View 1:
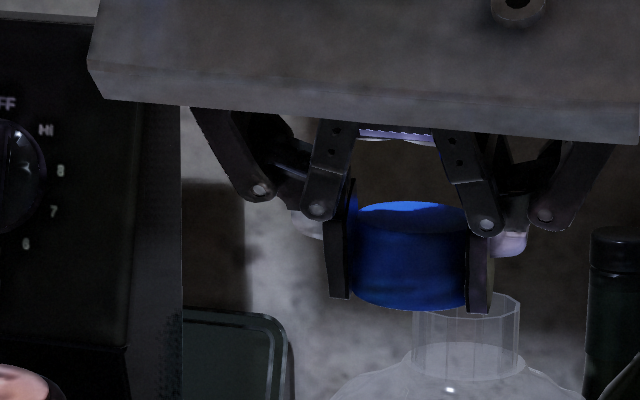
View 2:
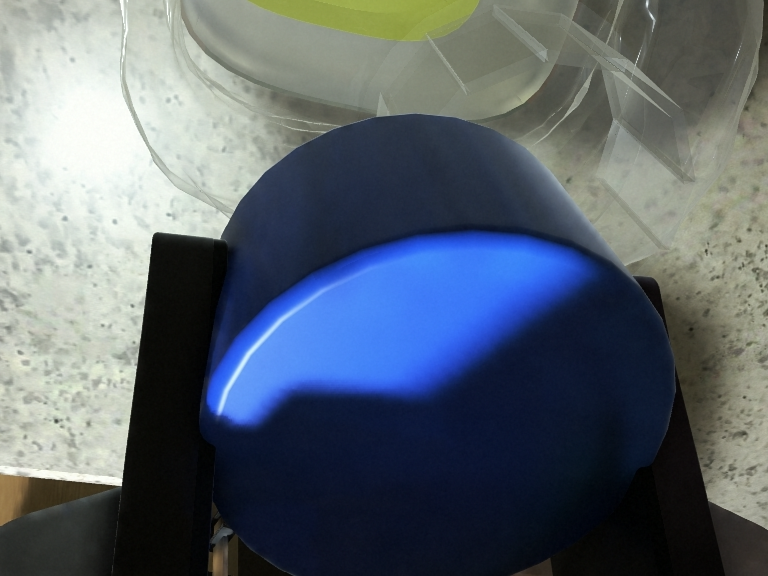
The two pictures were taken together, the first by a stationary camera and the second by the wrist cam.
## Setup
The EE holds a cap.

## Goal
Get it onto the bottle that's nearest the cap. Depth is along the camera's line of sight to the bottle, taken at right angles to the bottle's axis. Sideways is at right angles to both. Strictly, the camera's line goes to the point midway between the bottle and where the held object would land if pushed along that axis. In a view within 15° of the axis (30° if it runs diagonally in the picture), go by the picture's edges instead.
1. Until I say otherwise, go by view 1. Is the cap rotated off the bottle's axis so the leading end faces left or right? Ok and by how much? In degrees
Left, 1 deg
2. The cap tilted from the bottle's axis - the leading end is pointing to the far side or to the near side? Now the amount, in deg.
Far side, 1 deg
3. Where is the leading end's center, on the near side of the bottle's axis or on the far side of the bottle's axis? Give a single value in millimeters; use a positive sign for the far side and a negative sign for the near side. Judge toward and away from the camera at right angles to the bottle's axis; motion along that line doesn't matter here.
-8
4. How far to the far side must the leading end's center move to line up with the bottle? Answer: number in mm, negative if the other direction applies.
8
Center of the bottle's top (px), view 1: x=466, y=303
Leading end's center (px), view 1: x=413, y=292
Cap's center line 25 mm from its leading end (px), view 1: x=417, y=220
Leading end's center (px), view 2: x=399, y=286
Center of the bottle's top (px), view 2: x=546, y=205
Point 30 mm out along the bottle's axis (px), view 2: x=653, y=356
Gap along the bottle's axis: 5 mm
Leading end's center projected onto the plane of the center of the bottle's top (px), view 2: x=392, y=263
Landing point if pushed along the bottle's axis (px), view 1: x=413, y=308
